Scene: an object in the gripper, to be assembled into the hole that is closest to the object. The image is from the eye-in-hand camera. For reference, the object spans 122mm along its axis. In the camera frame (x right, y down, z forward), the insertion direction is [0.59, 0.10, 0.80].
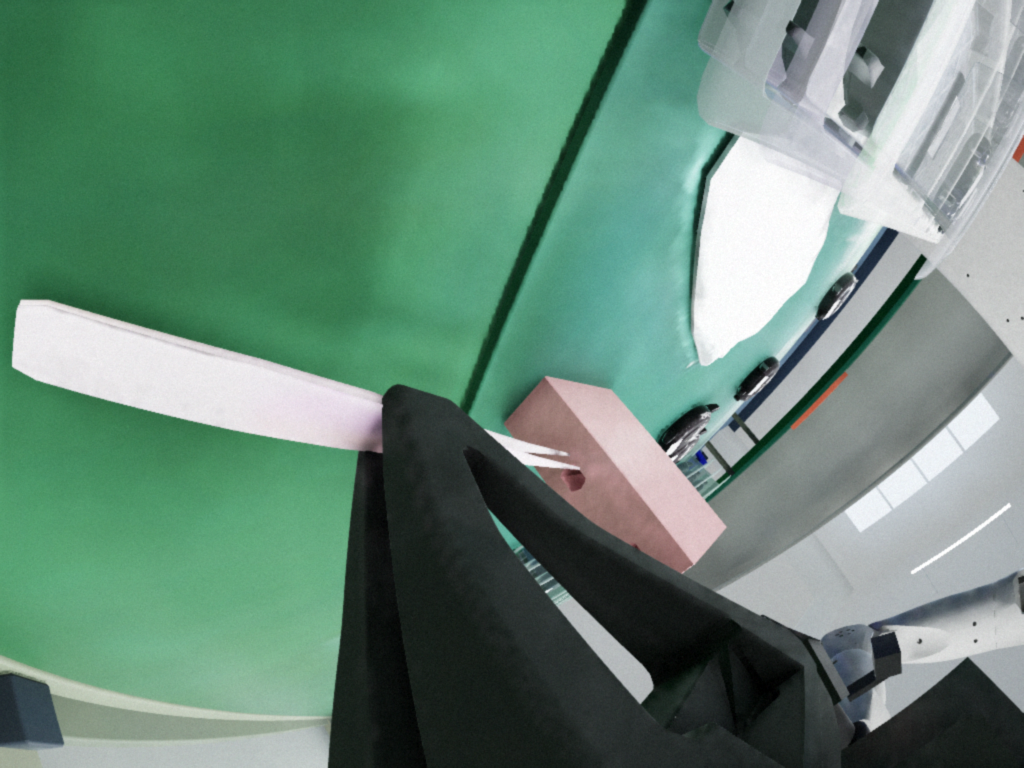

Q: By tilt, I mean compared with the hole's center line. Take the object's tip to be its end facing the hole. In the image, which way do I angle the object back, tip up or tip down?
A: Tip up
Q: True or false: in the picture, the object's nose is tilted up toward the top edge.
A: False
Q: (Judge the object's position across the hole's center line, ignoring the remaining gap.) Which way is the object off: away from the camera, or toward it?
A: toward
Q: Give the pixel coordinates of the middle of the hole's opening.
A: [573, 477]
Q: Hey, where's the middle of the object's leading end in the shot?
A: [573, 461]
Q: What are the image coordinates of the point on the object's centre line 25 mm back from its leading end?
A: [521, 452]
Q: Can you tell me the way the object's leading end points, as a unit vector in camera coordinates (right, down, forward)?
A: [0.59, 0.22, 0.78]
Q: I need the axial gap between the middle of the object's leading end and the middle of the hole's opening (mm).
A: 1.0
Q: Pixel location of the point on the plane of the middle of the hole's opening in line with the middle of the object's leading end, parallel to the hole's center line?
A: [575, 461]
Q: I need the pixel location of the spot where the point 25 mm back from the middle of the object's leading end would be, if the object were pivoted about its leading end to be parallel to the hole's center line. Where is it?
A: [521, 466]
